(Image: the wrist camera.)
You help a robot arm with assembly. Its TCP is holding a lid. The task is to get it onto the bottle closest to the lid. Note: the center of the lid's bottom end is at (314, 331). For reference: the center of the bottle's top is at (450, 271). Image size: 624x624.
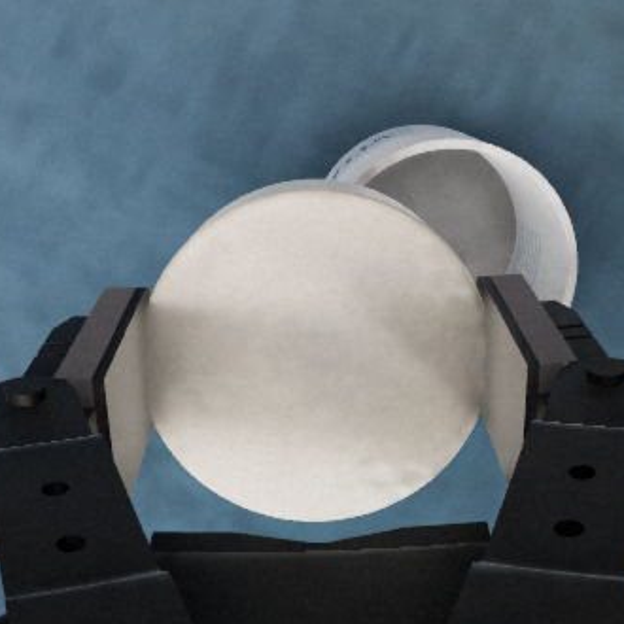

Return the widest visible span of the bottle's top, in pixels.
266
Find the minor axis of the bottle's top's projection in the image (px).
253
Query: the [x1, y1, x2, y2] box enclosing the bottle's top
[317, 139, 577, 397]
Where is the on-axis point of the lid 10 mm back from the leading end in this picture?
(314, 349)
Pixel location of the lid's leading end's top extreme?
(315, 178)
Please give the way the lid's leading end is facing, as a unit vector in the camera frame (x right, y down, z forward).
[0.03, -0.03, 1.00]
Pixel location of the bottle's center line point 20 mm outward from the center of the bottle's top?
(470, 295)
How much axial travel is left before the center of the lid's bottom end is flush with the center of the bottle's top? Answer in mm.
Can't tell exactly from nearly end-on: probably 0 to 16 mm. A look from the side would help.
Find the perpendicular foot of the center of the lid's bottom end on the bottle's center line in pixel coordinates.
(459, 283)
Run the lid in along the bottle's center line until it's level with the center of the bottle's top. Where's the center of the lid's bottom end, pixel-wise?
(313, 316)
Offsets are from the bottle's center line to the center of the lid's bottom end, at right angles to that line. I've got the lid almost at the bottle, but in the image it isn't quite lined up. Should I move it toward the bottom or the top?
top
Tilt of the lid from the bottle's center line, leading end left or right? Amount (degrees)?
1° right
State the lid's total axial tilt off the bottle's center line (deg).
1
